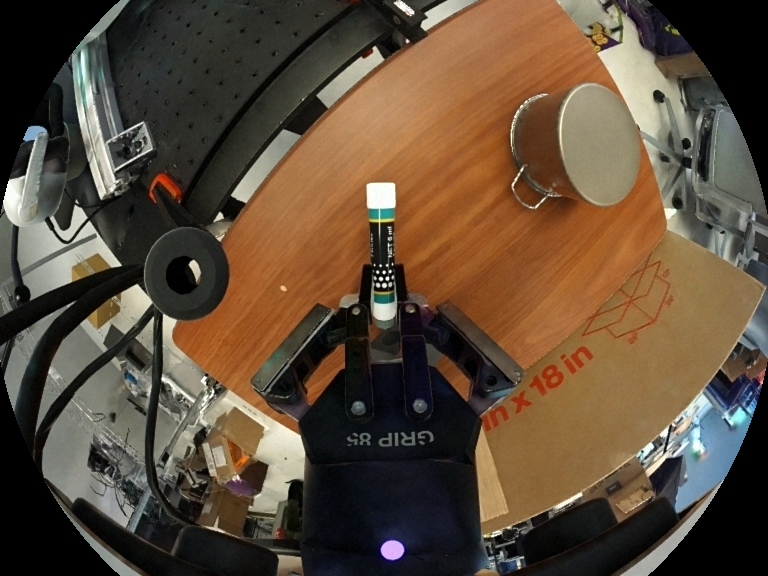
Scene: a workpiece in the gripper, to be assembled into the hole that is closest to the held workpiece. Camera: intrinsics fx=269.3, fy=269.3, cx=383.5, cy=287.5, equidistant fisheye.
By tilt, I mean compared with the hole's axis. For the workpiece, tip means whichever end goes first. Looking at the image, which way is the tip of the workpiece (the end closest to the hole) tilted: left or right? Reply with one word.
left

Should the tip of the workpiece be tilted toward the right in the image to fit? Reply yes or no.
yes

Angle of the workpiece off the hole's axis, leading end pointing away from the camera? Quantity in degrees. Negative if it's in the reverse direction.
-1

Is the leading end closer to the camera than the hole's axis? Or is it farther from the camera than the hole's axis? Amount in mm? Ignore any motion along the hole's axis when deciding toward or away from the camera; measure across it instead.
Closer, 12 mm

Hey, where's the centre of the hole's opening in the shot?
[392, 337]

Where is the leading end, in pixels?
[384, 329]

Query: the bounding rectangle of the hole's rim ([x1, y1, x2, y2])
[382, 330, 402, 345]

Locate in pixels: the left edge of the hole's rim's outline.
[382, 342]

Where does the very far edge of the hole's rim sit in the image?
[389, 332]

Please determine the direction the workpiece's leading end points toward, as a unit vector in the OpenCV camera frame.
[0.03, 0.94, 0.35]

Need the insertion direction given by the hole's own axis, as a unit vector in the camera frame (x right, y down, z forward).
[0.36, 0.84, 0.40]

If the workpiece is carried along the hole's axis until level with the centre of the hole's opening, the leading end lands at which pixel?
[393, 347]
